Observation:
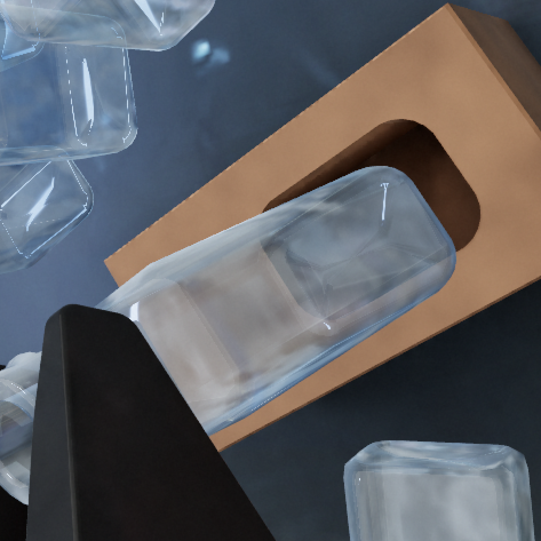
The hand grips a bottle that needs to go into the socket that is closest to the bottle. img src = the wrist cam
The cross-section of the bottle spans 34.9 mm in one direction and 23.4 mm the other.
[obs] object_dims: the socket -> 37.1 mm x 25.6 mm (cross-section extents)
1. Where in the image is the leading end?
[358, 254]
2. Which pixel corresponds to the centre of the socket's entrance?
[362, 223]
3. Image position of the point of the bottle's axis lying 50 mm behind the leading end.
[175, 356]
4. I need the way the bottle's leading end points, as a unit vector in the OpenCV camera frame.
[0.73, -0.31, 0.61]
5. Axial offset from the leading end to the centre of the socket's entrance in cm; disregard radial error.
0.71 cm
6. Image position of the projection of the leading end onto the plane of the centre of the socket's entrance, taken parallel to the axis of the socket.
[371, 249]
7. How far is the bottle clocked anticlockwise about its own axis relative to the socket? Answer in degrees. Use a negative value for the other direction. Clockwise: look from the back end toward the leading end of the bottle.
-1
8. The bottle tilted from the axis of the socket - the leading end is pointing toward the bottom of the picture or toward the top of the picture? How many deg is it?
up, 5 degrees
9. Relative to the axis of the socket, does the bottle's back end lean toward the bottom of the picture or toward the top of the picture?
down
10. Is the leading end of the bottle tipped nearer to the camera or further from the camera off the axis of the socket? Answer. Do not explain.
nearer
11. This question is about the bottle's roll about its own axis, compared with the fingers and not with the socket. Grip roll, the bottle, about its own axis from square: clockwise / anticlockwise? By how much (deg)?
anticlockwise, 1 degree
